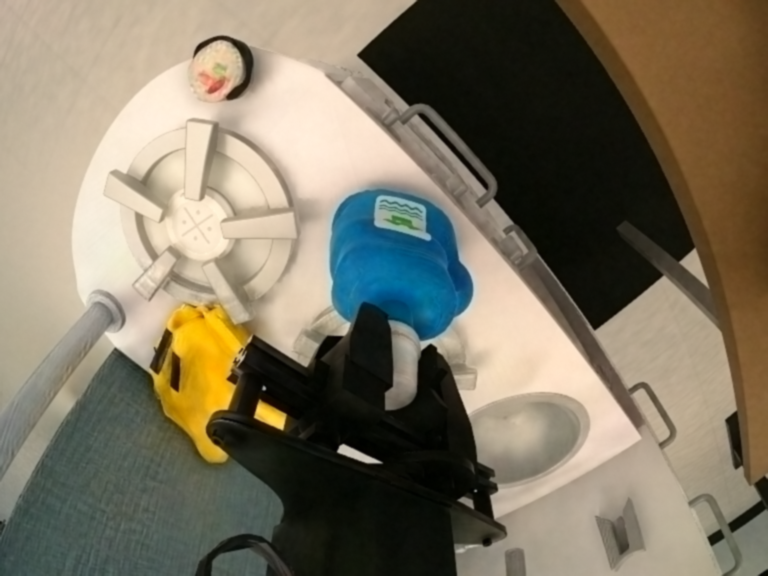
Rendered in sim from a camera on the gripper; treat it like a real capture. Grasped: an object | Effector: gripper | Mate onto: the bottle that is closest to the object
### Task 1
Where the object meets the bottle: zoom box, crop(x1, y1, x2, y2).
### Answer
crop(350, 310, 460, 420)
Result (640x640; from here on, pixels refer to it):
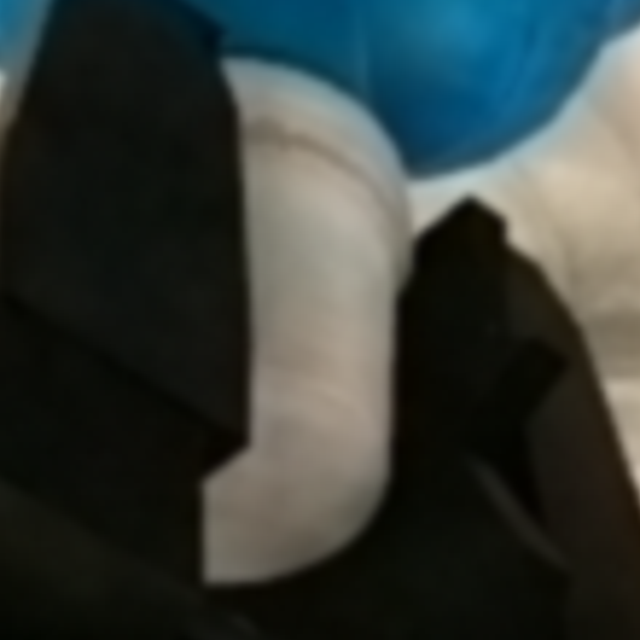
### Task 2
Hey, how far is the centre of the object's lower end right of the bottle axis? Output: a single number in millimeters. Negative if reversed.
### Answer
-2.4
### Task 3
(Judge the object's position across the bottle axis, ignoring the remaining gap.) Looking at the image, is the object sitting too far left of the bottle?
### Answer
Yes
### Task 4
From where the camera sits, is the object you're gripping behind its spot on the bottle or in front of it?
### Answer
Behind
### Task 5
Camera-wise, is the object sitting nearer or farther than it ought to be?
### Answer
farther
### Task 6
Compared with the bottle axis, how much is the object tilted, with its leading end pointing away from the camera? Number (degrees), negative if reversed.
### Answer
-3
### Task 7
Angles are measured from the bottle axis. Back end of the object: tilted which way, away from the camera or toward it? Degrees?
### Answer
Away from the camera, 3°
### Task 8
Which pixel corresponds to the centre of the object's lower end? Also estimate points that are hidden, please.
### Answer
(214, 205)
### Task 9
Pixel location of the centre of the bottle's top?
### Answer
(251, 142)
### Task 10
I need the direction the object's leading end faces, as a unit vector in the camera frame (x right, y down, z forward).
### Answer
[-0.02, -0.55, 0.83]
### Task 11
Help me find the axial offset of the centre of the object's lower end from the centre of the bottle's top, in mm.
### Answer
1.7 mm
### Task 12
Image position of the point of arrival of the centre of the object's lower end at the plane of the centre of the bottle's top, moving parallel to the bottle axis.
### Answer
(214, 188)
